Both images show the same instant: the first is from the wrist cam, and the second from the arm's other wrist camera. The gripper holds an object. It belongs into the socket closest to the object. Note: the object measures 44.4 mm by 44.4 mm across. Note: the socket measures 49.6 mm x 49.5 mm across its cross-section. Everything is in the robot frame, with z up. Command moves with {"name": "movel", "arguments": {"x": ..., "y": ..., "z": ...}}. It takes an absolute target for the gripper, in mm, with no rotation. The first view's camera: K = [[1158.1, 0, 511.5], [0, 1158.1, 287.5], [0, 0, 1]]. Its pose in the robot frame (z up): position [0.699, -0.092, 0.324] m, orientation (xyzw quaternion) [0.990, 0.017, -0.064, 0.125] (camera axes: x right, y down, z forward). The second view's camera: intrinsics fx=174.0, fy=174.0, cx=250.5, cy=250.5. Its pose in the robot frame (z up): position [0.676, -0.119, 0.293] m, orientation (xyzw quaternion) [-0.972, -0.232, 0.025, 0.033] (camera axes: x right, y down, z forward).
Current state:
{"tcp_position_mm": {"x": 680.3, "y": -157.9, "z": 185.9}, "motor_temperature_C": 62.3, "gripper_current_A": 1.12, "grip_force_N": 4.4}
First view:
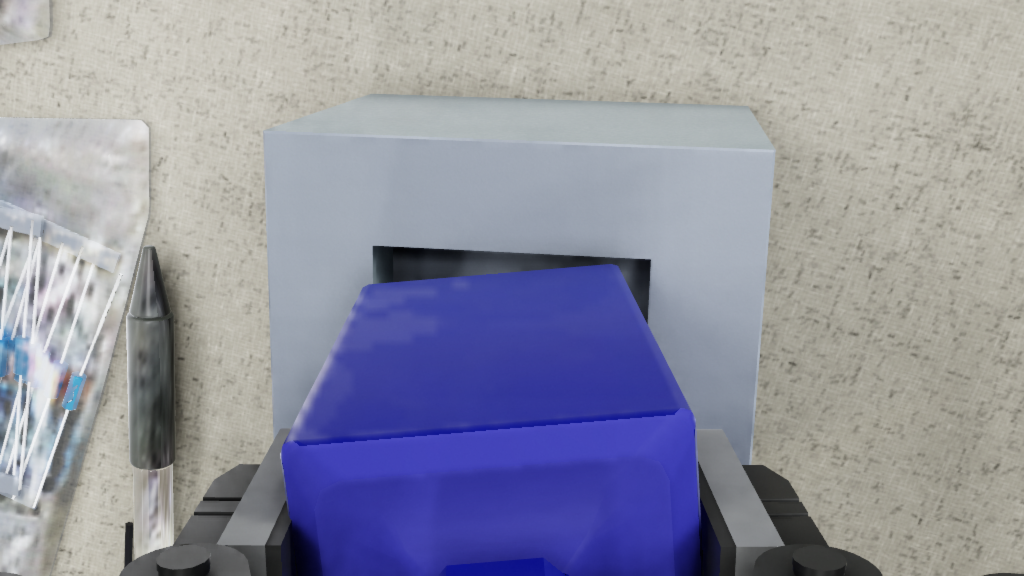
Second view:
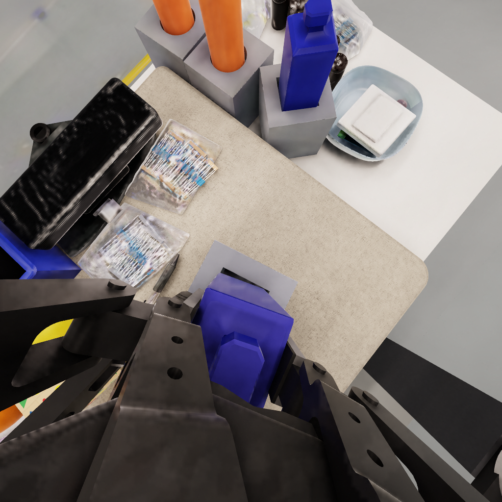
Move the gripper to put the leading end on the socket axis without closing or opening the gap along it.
{"name": "movel", "arguments": {"x": 680.5, "y": -158.0, "z": 185.9}}
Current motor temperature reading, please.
62.3 C
